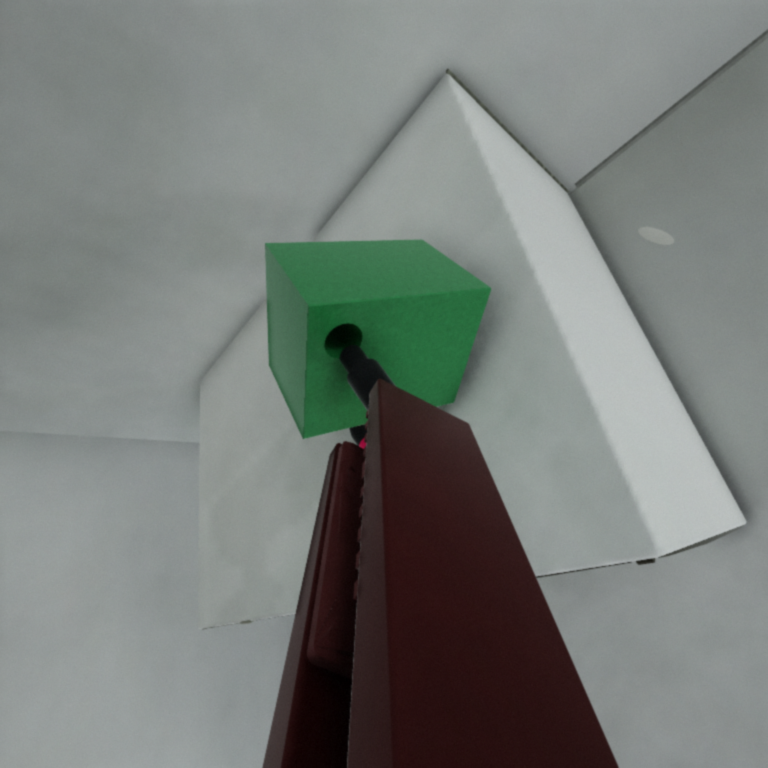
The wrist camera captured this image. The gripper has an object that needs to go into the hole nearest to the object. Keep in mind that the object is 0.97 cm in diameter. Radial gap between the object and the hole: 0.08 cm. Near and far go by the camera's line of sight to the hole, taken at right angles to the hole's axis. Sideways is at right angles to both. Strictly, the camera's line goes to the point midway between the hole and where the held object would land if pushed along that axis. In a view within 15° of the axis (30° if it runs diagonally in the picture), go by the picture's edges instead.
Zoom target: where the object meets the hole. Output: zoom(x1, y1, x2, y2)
zoom(290, 300, 400, 410)
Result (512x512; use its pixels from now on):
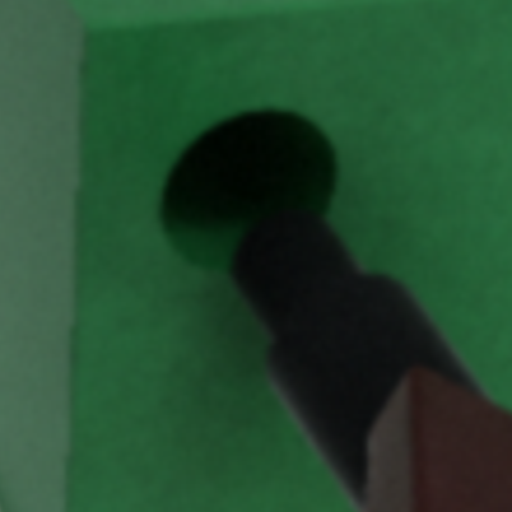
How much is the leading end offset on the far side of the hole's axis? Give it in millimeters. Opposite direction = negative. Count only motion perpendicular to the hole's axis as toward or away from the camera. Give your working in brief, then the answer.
Leading end at (283, 258), hole at (250, 193)
Gap along the axis ≈ 2.1 mm
Pushed straight in, it lands at (270, 239)
Its miss has a component of 49.1 px away from the camera
Scale that way ≈ 12.64 px/mm
Offset = 49.1 / 12.64 = 3.9 mm
Final answer: +3.9
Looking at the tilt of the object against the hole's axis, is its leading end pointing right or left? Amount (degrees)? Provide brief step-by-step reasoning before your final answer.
Leading end at (283, 258)
10 mm back along its center line: (352, 354)
If it were straight, that would be at (353, 354)
The difference has a component of 0.4 px left
At about 17.63 px/mm, that's 0.4 / 17.63 = 0.0 mm
Its back end leans asin(0.0 / 10) = 0° that way
Final answer: 0 degrees
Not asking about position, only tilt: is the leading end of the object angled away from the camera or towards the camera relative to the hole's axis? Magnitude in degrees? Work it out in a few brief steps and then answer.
If it were straight, the object would be seen about 42° from end-on
It's seen about 42° from end-on
Its back end leans 42 - 42 = 0°
Final answer: 0 degrees
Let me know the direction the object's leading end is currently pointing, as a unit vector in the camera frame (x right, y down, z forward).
[-0.44, -0.59, 0.67]
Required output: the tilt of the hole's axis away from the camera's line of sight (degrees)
40 degrees
